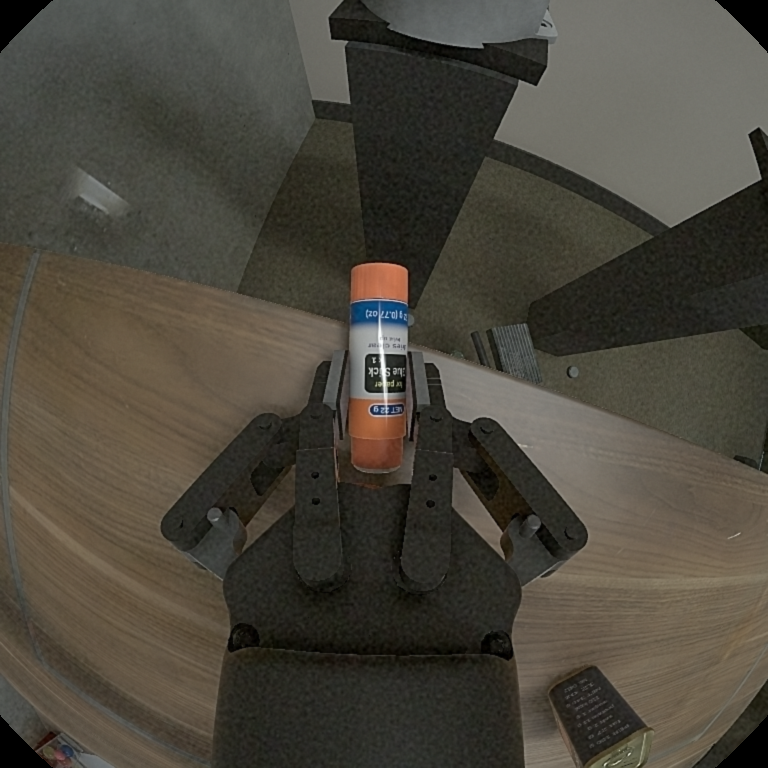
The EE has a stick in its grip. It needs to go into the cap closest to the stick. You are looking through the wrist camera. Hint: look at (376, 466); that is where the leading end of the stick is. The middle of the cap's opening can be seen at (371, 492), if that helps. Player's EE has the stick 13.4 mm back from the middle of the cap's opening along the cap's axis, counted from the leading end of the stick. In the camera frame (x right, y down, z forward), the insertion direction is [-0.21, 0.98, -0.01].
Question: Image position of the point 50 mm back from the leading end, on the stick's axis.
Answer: (378, 364)

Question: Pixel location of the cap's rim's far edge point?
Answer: (373, 485)

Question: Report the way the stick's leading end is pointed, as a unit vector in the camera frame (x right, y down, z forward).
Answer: [-0.01, 1.00, 0.05]

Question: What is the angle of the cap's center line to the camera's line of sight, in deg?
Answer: 73°

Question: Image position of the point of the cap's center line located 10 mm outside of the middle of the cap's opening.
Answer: (376, 473)

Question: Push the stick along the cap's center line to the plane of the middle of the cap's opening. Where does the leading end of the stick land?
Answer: (371, 492)

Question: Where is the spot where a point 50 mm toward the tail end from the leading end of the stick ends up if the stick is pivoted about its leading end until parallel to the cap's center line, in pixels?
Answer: (398, 366)

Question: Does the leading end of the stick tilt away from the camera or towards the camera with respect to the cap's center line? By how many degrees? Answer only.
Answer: Away, 4°

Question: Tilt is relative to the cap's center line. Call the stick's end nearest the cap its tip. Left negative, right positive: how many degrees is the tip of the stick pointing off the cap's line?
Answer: 11°

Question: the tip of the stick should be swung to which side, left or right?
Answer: left

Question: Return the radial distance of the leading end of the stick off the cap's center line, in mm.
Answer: 0.4 mm
